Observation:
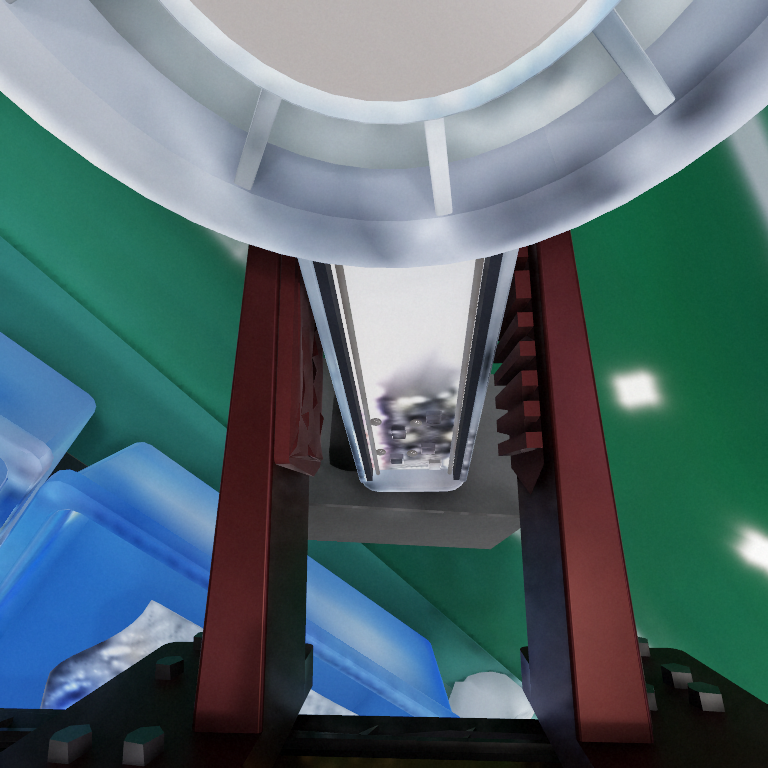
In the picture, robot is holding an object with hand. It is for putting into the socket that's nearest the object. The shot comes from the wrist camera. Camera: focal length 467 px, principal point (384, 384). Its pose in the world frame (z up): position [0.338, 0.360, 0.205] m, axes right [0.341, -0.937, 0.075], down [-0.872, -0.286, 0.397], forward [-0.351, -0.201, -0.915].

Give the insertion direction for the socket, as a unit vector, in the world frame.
[-0.81, -0.18, -0.56]
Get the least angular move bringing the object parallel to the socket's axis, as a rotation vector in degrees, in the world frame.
[7, 1, -10]
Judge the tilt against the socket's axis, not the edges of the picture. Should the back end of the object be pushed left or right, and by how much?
Right, 12°
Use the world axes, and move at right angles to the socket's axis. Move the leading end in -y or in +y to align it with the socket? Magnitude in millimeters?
+y, 9.6 mm
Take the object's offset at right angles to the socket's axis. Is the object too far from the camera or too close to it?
Too close to the camera, by 5.2 mm.
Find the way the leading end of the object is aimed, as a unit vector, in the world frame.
[-0.75, -0.38, -0.54]
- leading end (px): (412, 440)
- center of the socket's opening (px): (379, 424)
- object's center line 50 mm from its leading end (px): (409, 332)
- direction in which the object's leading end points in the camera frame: [0.06, 0.55, 0.83]
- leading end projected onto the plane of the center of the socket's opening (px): (407, 450)
